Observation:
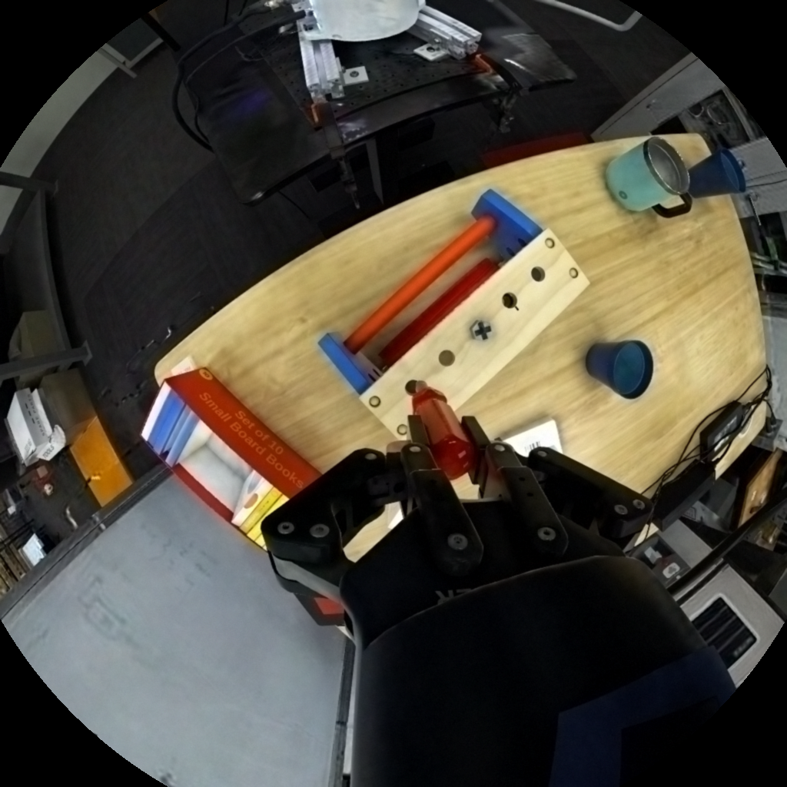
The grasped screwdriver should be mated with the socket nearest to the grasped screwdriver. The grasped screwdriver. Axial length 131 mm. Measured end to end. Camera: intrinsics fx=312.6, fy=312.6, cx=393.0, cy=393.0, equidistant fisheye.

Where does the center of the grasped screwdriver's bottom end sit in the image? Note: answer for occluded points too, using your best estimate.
(419, 382)

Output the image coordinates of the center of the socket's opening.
(413, 387)

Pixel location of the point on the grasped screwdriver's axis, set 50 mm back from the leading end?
(427, 402)

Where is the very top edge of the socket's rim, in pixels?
(413, 379)

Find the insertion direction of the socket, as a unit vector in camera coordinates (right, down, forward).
[0.02, -0.23, 0.97]

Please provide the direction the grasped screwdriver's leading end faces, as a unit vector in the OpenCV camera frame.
[-0.04, -0.31, 0.95]

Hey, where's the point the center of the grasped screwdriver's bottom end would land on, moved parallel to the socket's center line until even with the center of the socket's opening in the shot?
(418, 378)

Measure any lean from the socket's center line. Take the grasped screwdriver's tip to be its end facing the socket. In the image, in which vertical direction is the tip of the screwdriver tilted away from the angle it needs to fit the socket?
Up

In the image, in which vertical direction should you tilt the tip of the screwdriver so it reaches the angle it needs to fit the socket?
Down

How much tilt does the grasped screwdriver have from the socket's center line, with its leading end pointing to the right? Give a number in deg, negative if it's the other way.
-3

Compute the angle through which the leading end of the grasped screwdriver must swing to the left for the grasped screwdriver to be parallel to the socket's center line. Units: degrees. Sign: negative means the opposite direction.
-3

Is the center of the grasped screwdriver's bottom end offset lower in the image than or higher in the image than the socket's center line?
higher

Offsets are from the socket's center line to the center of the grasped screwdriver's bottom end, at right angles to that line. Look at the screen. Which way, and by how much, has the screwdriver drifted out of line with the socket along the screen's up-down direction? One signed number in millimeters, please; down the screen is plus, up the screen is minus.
-8.3 mm
